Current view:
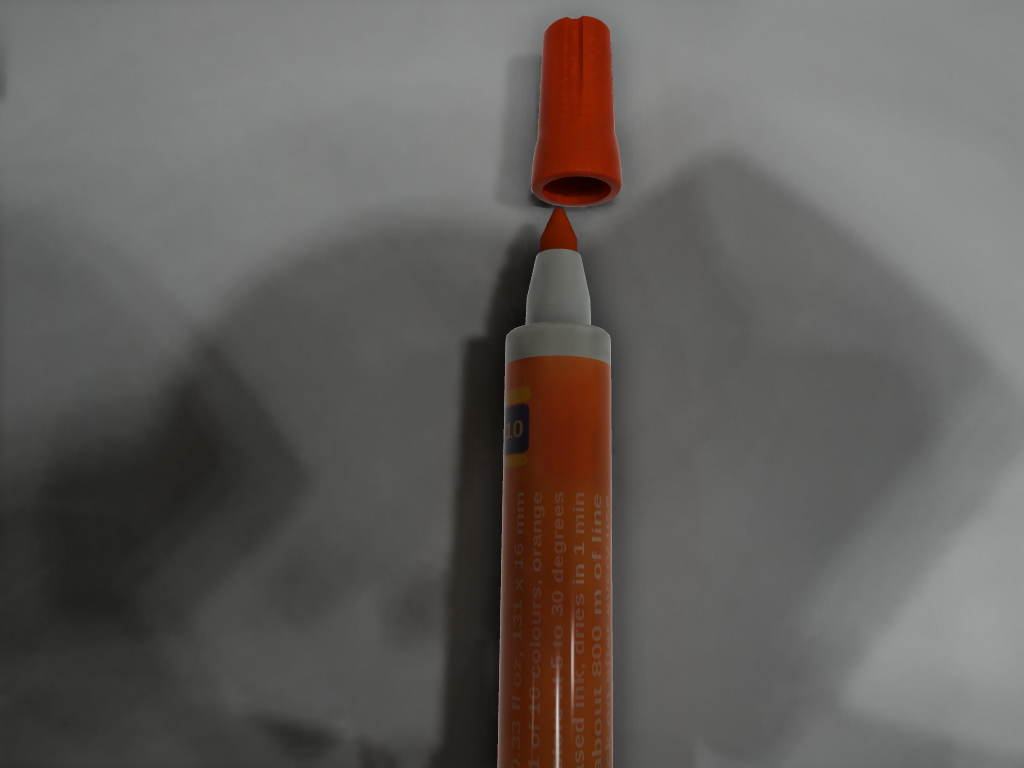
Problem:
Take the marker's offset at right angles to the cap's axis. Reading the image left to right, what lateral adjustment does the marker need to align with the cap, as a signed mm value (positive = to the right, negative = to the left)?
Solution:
+3 mm

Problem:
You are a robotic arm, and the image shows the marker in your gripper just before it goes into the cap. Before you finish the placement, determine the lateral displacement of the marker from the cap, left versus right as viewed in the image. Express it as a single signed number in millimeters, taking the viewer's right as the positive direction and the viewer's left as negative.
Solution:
-3 mm

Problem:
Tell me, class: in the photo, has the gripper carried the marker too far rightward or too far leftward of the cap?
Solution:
It has carried it too far leftward.

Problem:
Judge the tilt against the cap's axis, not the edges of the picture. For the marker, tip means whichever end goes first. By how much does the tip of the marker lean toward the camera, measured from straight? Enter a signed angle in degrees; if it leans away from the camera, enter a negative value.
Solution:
-3°
